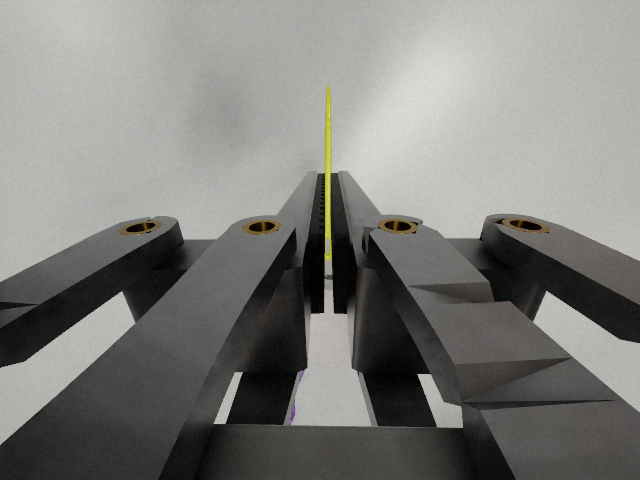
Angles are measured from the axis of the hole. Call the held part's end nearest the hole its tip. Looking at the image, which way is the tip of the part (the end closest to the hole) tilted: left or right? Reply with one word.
right
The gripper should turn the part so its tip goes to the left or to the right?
So the tip goes to the left.
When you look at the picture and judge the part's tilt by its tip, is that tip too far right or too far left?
The tip is too far right.
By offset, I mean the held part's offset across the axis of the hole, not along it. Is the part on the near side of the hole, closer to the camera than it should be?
No
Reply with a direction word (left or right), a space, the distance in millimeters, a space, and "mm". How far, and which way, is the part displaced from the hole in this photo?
left 2.1 mm
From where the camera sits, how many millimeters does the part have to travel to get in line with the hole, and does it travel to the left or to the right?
2.1 mm, to the right
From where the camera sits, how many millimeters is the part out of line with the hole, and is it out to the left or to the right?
2.1 mm, to the left
